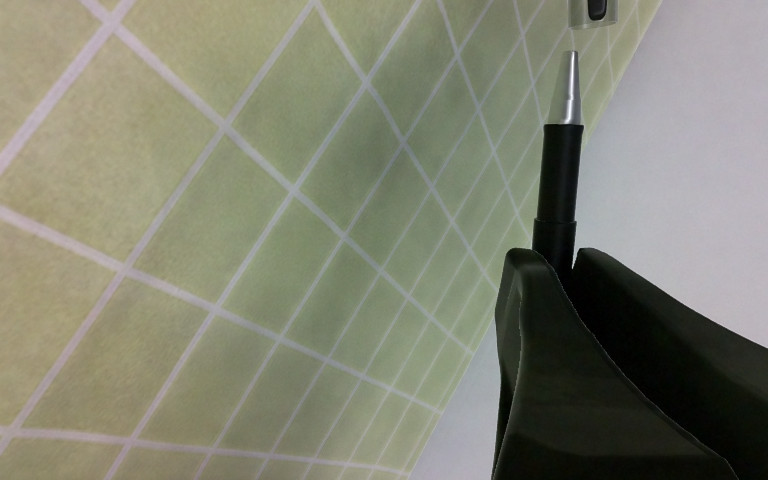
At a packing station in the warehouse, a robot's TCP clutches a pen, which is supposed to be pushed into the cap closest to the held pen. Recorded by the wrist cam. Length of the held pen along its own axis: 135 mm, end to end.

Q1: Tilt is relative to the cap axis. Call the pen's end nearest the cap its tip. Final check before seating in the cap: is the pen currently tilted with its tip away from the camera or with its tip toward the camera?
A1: It is tilted with its tip 3° away from the camera.
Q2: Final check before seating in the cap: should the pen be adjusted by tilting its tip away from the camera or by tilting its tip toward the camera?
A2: It should be adjusted by tilting its tip 3° toward the camera.
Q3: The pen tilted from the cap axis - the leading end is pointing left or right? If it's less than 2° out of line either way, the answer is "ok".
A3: Right
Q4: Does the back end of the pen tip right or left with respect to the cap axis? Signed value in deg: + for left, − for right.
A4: 5
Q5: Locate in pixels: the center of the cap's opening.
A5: x=592, y=25
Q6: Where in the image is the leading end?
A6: x=570, y=51
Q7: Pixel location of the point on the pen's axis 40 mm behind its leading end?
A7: x=553, y=234
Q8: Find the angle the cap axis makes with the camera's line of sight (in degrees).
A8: 83°
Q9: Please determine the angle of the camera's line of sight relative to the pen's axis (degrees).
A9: 82°
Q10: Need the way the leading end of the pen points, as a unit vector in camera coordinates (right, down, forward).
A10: [0.02, -0.98, -0.20]
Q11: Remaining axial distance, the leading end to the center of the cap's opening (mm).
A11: 4.6 mm
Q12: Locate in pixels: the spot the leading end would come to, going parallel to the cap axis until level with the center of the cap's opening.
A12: x=570, y=28
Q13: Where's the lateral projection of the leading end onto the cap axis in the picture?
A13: x=592, y=48
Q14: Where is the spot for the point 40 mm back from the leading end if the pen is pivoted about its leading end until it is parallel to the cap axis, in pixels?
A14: x=571, y=232
